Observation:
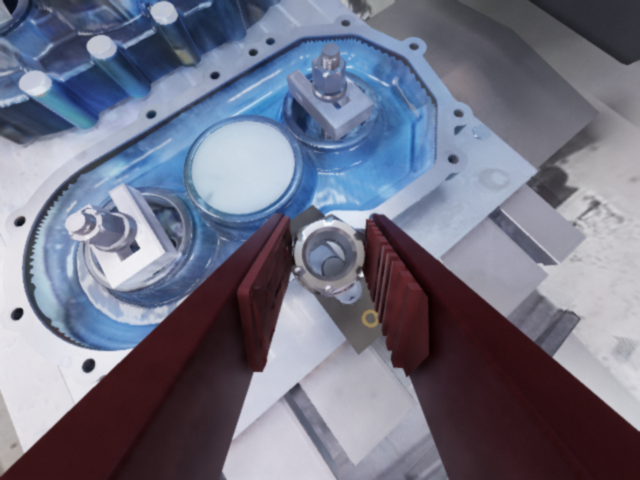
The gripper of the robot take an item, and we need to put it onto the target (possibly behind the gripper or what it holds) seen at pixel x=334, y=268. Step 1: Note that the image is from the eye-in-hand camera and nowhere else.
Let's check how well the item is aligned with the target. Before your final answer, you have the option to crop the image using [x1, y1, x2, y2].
[270, 210, 380, 320]
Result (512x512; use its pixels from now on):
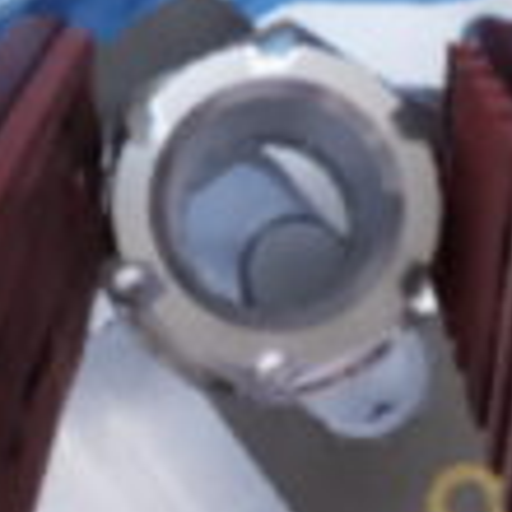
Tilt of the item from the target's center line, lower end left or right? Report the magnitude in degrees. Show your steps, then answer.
Lower end at (266,226)
20 mm back along its center line: (273,208)
If it were straight, that would be at (271,191)
The difference has a component of 1.7 px right
At about 13.63 px/mm, that's 1.7 / 13.63 = 0.1 mm
Its back end leans asin(0.1 / 20) = 0° that way
=> 0°
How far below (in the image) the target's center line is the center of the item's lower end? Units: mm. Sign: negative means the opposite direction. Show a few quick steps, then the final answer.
Lower end at (266,226), target at (299,272)
Gap along the axis ≈ 26.7 mm
Pushed straight on, it lands at (261,255)
Its miss has a component of 17.3 px toward the top of the picture
Scale that way ≈ 8.25 px/mm
Offset = 17.3 / 8.25 = 2.1 mm
=> -2.1
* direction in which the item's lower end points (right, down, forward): [0.01, 0.16, 0.99]
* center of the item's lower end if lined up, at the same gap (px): (314,248)
